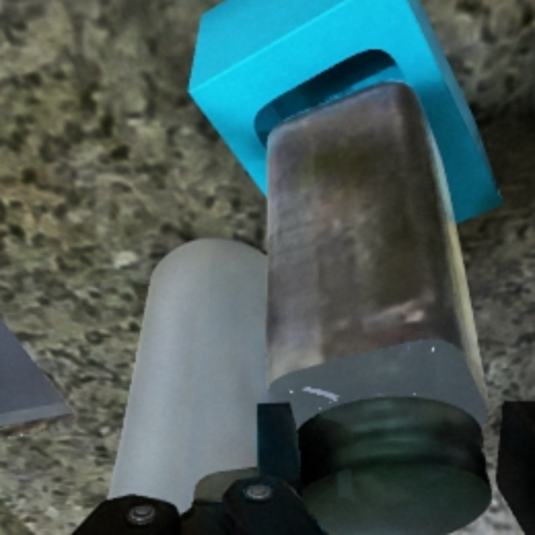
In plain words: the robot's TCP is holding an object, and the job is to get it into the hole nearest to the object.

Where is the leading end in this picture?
[357, 152]
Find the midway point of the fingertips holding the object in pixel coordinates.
[391, 442]
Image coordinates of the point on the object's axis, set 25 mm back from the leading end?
[364, 209]
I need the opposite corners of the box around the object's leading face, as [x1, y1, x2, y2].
[259, 67, 447, 222]
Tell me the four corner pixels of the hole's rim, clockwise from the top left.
[241, 116], [384, 37], [447, 160], [316, 221]
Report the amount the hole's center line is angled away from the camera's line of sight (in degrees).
32
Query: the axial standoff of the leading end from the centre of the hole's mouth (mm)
8.2
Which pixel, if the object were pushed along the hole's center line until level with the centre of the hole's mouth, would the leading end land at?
[355, 138]
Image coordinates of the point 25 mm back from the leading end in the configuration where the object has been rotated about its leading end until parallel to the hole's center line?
[363, 201]
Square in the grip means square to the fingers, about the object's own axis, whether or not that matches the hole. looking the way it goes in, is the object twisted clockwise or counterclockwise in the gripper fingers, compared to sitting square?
counterclockwise
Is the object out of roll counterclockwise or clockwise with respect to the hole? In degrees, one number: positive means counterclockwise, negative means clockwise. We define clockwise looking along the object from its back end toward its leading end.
-6
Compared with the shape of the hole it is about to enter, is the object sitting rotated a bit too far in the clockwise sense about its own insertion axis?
Yes
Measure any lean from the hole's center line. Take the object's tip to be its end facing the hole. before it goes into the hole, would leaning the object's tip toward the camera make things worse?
yes
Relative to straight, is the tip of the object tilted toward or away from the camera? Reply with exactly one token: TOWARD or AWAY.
TOWARD
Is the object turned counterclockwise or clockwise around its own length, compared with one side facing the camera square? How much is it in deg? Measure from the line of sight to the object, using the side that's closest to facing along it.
14 deg counterclockwise
